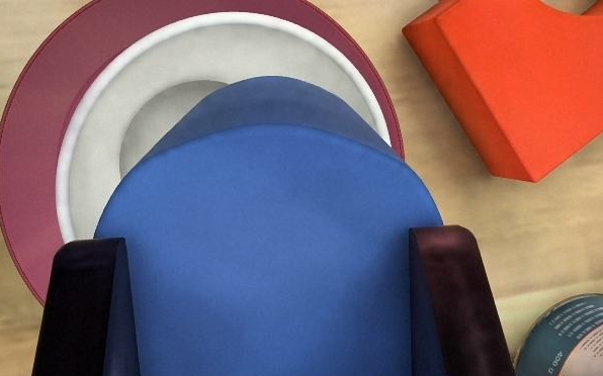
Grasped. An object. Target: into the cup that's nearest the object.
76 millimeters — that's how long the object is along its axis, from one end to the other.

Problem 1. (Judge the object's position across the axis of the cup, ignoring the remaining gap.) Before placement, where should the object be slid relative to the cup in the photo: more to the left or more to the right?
It should be slid more to the left.

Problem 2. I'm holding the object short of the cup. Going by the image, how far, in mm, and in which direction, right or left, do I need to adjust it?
5.9 mm, left

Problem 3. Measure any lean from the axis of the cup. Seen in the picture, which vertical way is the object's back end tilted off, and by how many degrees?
Down, 7.0°

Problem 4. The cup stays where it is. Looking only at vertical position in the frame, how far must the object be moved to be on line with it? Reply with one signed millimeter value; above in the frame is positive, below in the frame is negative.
-5.1 mm

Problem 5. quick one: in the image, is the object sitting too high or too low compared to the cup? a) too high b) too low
a

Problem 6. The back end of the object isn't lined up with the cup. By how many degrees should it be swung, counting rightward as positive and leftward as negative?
+8.8°

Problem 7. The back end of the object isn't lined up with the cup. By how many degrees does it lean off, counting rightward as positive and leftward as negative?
-8.8°
